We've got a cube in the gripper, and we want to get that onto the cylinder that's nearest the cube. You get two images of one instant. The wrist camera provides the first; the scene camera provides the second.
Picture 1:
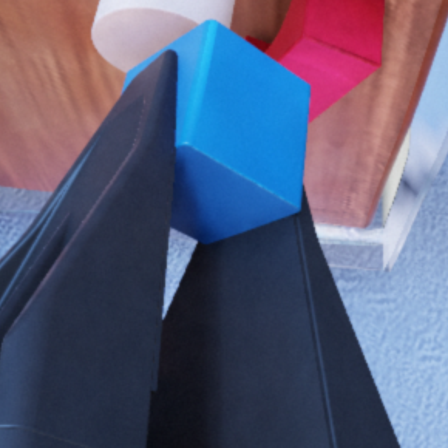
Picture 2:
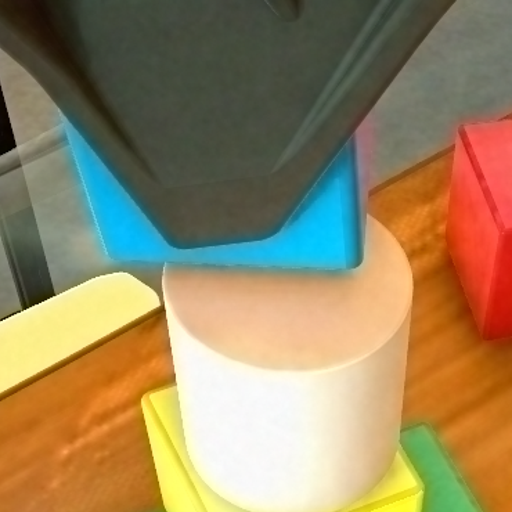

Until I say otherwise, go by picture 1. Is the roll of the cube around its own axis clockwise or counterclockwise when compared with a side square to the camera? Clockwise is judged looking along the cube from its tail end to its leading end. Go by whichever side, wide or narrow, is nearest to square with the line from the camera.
clockwise

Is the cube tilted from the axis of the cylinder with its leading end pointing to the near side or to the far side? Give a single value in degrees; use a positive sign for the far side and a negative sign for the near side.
5

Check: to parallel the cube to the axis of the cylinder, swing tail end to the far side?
yes

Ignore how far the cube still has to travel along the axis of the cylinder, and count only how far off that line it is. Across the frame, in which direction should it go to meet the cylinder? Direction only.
left

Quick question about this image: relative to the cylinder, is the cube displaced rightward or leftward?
It's displaced rightward.

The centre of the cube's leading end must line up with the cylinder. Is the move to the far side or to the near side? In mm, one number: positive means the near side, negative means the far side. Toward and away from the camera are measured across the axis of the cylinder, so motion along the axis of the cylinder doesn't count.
1.6
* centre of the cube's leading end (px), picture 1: [218, 79]
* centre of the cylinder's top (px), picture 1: [157, 49]
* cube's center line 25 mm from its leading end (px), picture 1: [200, 181]
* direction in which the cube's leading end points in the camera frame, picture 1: [0.12, -0.81, 0.57]
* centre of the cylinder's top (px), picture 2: [289, 276]
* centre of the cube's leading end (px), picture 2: [246, 172]
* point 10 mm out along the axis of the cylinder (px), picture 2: [287, 211]
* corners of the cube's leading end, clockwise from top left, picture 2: [139, 81], [376, 91], [363, 272], [102, 262]
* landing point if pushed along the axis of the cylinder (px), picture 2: [247, 194]
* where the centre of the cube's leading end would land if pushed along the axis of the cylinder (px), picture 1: [220, 66]
